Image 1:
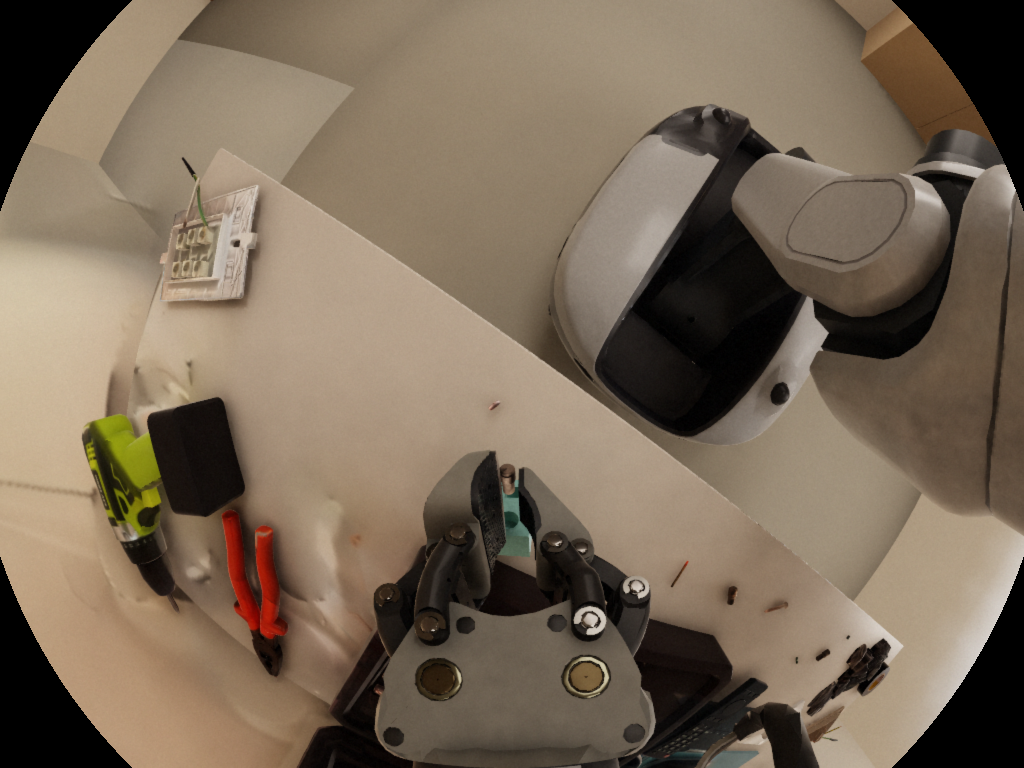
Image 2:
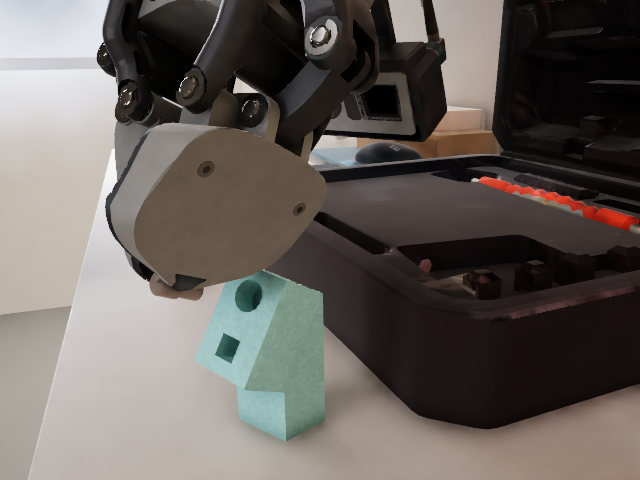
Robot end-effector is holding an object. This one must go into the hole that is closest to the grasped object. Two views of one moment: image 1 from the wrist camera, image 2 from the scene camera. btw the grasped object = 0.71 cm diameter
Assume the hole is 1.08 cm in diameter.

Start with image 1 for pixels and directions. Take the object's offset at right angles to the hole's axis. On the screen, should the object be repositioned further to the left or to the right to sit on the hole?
It should be repositioned further to the left.
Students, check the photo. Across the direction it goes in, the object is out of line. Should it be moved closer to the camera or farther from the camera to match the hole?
Closer
